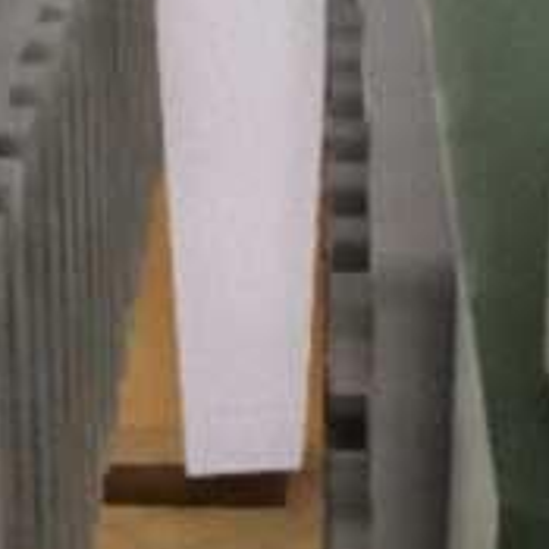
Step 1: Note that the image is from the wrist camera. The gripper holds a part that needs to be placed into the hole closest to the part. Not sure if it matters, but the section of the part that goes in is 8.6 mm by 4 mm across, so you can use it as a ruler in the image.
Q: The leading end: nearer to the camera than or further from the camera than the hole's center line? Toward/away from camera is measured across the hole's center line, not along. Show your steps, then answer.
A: Leading end at (245, 461), hole at (191, 485)
Gap along the axis ≈ 0.5 mm
Pushed straight in, it lands at (245, 469)
Its miss has a component of 15.4 px further from the camera
Scale that way ≈ 7.23 px/mm
Offset = 15.4 / 7.23 = 2.1 mm
=> Further
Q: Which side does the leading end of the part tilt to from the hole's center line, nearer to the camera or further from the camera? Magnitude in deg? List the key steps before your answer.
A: If it were straight, the part would be seen about 67° from end-on
It's seen about 63° from end-on
Its tail end leans 67 - 63 = 4° nearer to the camera, so its leading end points further from the camera
=> Further, 4°
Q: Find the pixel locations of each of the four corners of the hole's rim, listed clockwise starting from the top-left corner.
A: (100, 463), (288, 464), (286, 508), (90, 507)
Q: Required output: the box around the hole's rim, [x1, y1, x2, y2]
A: [90, 463, 288, 508]
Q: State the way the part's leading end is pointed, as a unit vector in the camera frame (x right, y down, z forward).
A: [0.01, 0.94, 0.35]
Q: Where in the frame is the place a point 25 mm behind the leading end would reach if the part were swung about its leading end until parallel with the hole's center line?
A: (239, 18)
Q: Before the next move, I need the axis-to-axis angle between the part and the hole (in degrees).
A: 4°
